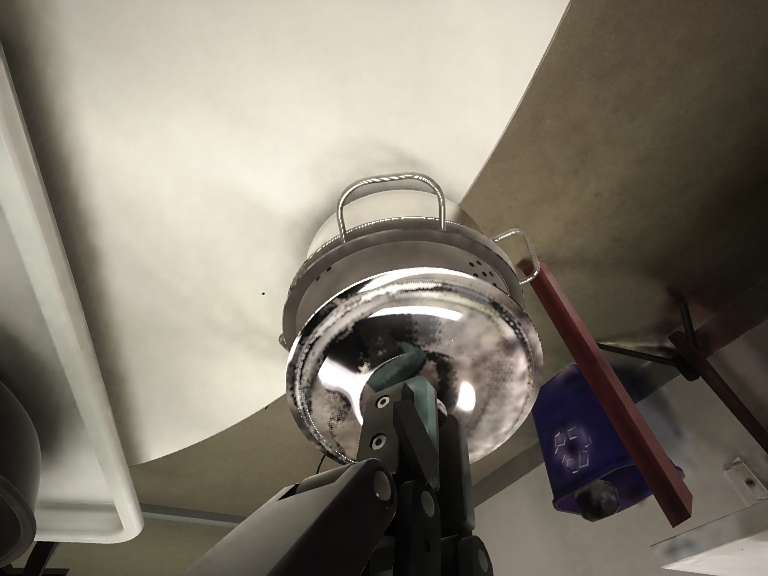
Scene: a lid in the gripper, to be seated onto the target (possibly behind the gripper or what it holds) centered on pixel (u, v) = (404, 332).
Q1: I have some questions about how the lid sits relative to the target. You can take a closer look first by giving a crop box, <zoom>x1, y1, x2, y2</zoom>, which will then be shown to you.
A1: <zoom>230, 100, 660, 530</zoom>
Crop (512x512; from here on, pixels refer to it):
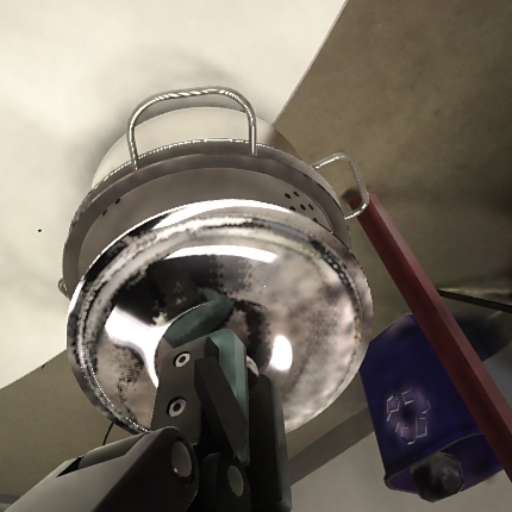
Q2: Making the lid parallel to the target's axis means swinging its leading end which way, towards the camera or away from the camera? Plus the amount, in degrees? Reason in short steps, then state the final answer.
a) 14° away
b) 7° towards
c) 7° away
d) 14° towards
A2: If it were straight, the lid would be seen about 54° from end-on
It's seen about 40° from end-on
Its tail end leans 54 - 40 = 14° towards the camera, so its leading end points away from the camera
Answer: d
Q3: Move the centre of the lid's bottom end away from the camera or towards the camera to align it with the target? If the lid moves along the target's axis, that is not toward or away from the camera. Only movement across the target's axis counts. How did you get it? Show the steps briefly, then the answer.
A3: Leading end at [221, 340], target at [207, 276]
Gap along the axis ≈ 23.6 mm
Pushed straight on, it lands at [213, 285]
Its miss has a component of 9.0 px away from the camera
Scale that way ≈ 1.93 px/mm
Offset = 9.0 / 1.93 = 4.7 mm
Answer: Towards
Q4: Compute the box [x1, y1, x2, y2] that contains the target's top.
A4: [61, 154, 350, 359]
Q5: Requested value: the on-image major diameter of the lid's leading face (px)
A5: 307 px
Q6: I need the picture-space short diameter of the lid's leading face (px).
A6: 245 px
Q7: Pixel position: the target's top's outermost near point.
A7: [189, 154]
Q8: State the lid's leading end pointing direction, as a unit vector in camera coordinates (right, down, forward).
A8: [-0.06, -0.42, 0.91]
